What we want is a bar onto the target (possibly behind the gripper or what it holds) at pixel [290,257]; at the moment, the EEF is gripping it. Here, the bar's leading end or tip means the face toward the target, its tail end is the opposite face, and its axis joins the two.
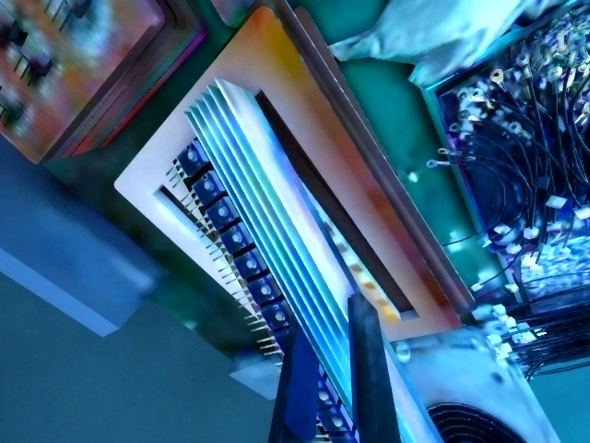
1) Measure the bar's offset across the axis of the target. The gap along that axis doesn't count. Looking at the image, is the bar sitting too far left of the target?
No
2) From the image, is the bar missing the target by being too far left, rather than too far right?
No
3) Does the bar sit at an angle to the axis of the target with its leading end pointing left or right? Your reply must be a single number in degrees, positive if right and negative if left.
16
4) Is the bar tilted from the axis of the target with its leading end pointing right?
Yes
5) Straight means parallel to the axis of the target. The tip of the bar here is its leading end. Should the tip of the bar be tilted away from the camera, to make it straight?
No
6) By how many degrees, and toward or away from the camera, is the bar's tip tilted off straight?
15 degrees, away from the camera.
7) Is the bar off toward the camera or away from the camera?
toward the camera
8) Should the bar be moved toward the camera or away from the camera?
away from the camera
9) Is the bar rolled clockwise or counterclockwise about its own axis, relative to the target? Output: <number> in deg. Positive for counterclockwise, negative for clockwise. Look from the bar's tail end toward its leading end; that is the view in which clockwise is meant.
0
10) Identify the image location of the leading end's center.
[304, 296]
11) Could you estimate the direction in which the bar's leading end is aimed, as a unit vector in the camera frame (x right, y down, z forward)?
[0.41, -0.22, 0.89]
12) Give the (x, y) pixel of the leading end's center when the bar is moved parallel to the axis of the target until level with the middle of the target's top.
[314, 249]
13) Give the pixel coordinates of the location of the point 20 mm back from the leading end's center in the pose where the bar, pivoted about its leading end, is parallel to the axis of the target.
[299, 321]
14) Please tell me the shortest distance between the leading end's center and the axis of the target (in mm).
26.5
